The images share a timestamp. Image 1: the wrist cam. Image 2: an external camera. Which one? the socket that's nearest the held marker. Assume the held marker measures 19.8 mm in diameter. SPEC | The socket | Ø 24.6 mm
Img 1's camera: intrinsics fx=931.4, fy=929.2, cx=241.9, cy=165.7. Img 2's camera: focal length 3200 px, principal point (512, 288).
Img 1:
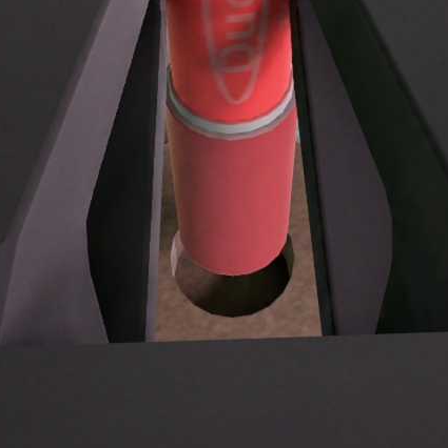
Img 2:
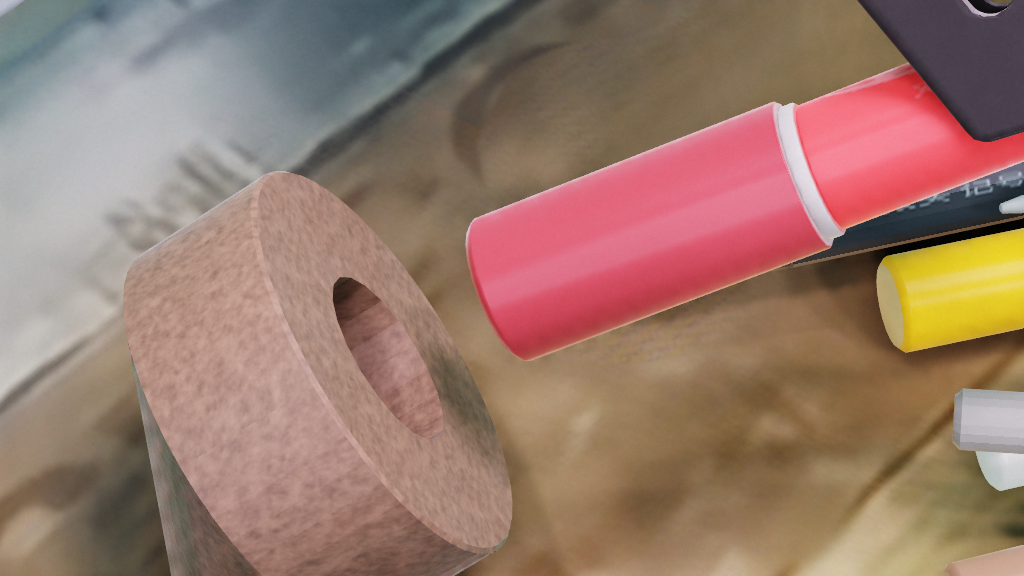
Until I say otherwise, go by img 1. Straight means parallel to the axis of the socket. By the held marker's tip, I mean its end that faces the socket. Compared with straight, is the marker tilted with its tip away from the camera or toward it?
It's tilted with its tip toward the camera.
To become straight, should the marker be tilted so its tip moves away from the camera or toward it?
It should be tilted so its tip moves away from the camera.
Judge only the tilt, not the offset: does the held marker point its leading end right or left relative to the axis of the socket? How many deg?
1 deg right
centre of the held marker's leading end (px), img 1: (233, 228)
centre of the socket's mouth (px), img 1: (232, 256)
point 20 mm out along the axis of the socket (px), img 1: (233, 224)
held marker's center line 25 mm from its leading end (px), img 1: (232, 154)
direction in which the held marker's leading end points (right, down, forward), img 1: [0.00, 0.54, 0.84]
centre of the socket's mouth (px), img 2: (388, 357)
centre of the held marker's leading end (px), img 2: (495, 292)
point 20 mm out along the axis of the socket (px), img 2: (512, 281)
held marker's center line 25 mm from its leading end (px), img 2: (670, 225)
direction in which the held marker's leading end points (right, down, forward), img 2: [-0.90, 0.35, 0.26]
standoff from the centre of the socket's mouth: 17 mm
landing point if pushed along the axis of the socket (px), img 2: (388, 358)
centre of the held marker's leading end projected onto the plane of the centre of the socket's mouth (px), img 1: (232, 256)
